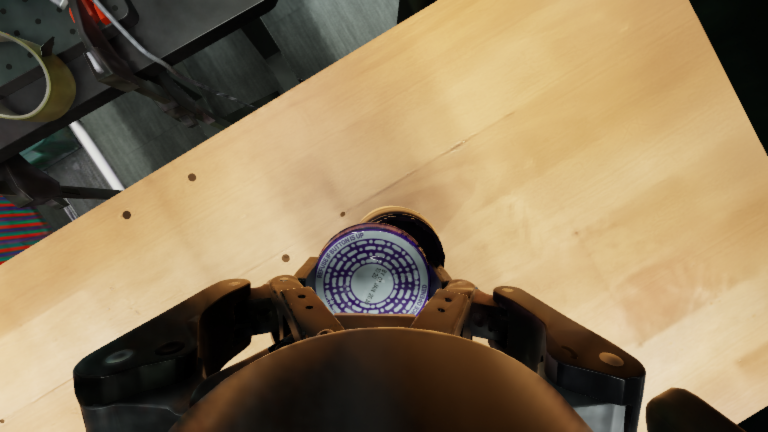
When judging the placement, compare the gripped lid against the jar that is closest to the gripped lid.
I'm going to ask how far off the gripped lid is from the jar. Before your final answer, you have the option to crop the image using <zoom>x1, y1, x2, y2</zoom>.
<zoom>270, 180, 500, 410</zoom>
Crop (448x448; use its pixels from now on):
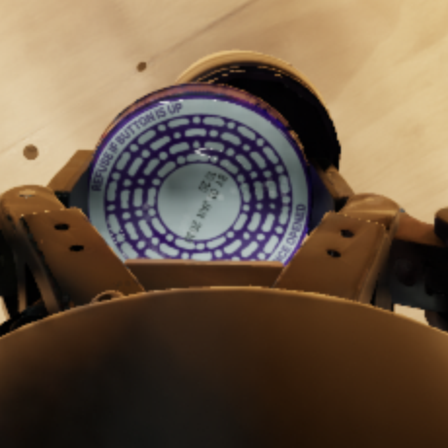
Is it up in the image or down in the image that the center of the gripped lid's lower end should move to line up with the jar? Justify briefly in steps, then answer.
Leading end at (199, 190), jar at (250, 162)
Gap along the axis ≈ 11.3 mm
Pushed straight on, it lands at (200, 180)
Its miss has a component of 17.7 px down in the image
Scale that way ≈ 3.07 px/mm
Offset = 17.7 / 3.07 = 5.8 mm
=> Up
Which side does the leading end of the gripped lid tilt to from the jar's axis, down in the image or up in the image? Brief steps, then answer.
Leading end at (199, 190)
10 mm back along its center line: (199, 205)
If it were straight, that would be at (198, 199)
The difference has a component of 5.9 px down in the image
At about 3.5 px/mm, that's 5.9 / 3.5 = 1.7 mm
Its back end leans asin(1.7 / 10) = 10° that way, so its leading end points up in the image
=> Up
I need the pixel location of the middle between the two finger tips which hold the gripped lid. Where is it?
(199, 179)
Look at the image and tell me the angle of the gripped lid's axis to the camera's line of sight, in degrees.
25
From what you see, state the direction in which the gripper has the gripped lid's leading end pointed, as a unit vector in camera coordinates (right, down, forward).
[-0.04, -0.21, 0.98]
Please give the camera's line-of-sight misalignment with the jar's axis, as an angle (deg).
13
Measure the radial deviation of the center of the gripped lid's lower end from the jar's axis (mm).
17.2
